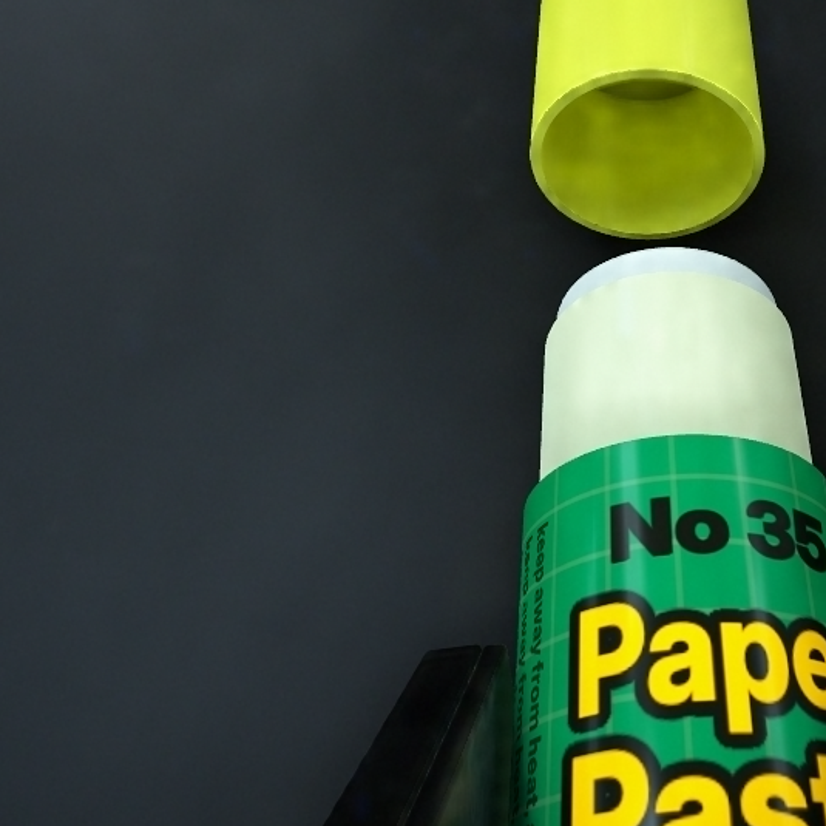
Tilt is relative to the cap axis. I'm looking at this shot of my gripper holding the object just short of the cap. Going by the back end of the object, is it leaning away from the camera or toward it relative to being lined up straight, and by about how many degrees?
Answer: Toward the camera, 5°
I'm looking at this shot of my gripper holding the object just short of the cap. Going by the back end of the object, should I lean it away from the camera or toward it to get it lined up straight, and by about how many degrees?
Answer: Away from the camera, 5°
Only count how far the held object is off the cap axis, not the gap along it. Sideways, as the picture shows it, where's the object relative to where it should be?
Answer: Too far right
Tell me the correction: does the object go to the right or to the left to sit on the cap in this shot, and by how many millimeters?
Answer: To the left, 1.8 millimeters
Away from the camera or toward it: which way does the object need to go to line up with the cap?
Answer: away
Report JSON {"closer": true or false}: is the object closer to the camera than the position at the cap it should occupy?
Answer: {"closer": true}
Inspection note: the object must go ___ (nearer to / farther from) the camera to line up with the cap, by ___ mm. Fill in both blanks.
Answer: Farther from, 2.6 mm
